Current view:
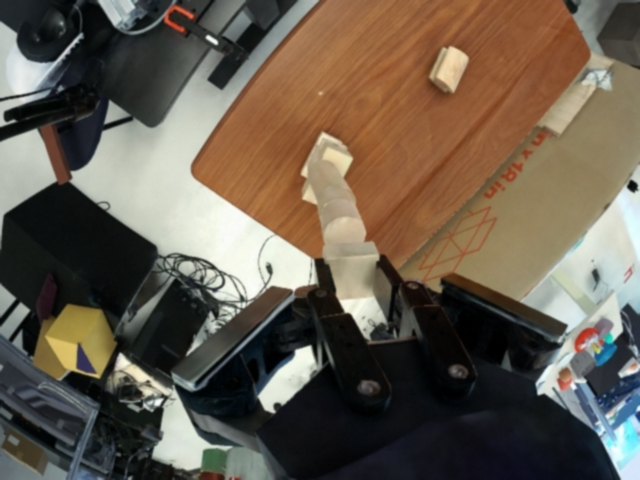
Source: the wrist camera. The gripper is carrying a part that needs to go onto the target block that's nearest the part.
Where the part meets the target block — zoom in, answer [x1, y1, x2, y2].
[290, 170, 420, 300]
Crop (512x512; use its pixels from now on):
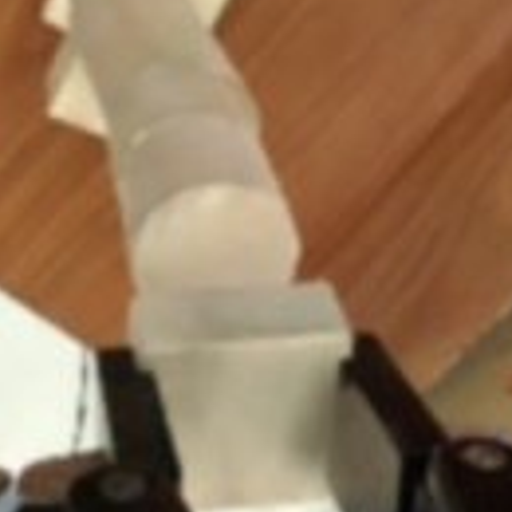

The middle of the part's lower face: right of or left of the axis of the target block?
left

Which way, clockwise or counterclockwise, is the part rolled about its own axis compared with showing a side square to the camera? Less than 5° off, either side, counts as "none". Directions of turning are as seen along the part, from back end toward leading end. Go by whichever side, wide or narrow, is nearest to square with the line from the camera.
clockwise

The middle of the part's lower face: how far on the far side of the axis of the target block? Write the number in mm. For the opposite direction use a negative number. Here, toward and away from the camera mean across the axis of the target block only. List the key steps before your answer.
Leading end at [226, 370], target block at [215, 259]
Gap along the axis ≈ 28.6 mm
Pushed straight on, it lands at [202, 275]
Its miss has a component of 11.7 px away from the camera
Scale that way ≈ 5.13 px/mm
Offset = 11.7 / 5.13 = 2.3 mm
So: 2.3

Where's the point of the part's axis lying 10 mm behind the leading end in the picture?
[237, 411]

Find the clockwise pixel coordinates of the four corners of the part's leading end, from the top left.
[126, 291], [329, 278], [315, 440], [129, 455]

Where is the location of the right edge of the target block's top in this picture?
[298, 237]

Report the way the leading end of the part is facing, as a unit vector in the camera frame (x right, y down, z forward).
[-0.09, -0.51, 0.86]

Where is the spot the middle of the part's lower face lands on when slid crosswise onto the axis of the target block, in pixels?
[241, 353]
